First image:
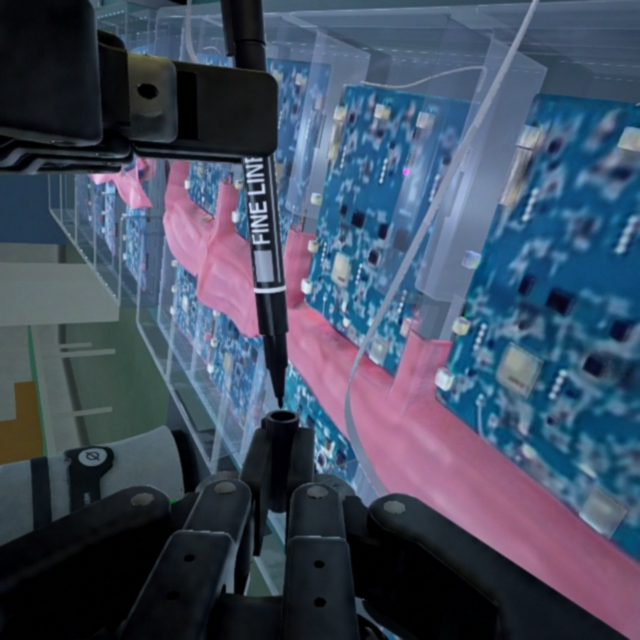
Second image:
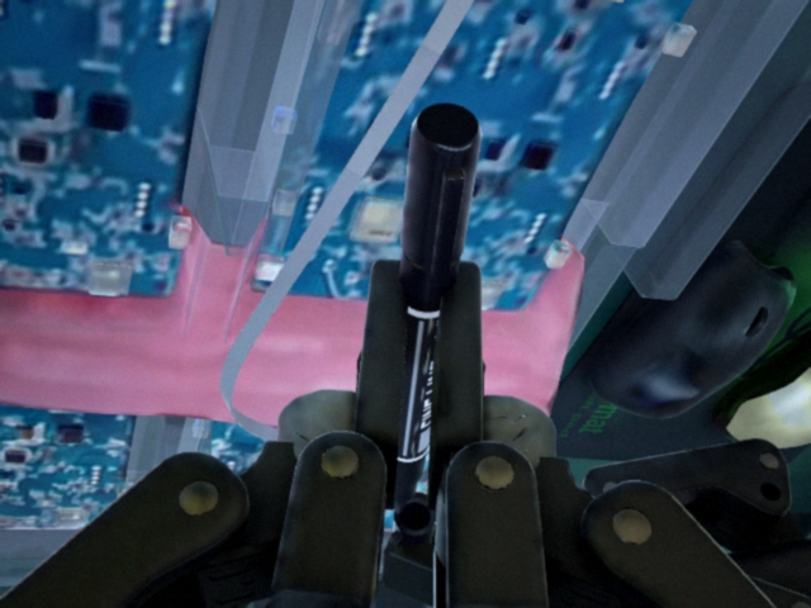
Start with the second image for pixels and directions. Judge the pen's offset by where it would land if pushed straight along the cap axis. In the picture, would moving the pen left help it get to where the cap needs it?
No
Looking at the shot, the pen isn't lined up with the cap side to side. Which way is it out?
Left
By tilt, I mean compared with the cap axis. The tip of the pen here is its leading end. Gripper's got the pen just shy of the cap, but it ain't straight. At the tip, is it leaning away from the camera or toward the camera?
Away
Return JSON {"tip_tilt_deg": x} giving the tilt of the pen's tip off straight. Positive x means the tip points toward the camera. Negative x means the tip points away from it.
{"tip_tilt_deg": -6}
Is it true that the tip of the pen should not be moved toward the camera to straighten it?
No
